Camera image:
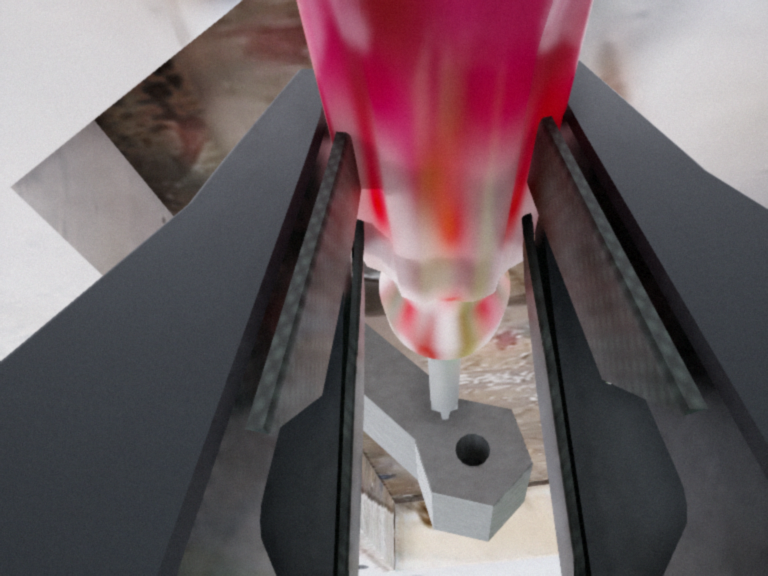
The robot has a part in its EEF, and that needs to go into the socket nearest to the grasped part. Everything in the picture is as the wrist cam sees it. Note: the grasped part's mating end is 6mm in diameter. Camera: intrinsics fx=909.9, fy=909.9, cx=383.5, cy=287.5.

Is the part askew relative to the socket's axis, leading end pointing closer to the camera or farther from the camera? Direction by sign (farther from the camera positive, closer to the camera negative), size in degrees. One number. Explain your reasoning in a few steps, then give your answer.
If it were straight, the part would be seen about 23° from end-on
It's seen about 12° from end-on
Its back end leans 23 - 12 = 11° closer to the camera, so its leading end points farther from the camera
=> 11
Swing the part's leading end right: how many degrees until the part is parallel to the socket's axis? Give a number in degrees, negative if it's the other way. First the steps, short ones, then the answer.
Leading end at (444, 410)
50 mm back along its center line: (444, 347)
If it were straight, that would be at (443, 299)
The difference has a component of 3.0 px right
At about 5.69 px/mm, that's 3.0 / 5.69 = 0.5 mm
Its back end leans asin(0.5 / 50) = 1° that way, so its leading end points left
=> 1
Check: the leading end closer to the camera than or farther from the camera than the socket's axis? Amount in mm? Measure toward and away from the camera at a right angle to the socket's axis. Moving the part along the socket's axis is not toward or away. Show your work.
Leading end at (444, 410), socket at (472, 449)
Gap along the axis ≈ 1.5 mm
Pushed straight in, it lands at (444, 412)
Its miss has a component of 36.1 px farther from the camera
Scale that way ≈ 4.19 px/mm
Offset = 36.1 / 4.19 = 8.6 mm
=> Farther, 8.6 mm
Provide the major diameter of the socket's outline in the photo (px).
34 px
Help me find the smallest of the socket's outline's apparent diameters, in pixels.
32 px
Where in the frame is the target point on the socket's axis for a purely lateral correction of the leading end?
(472, 447)
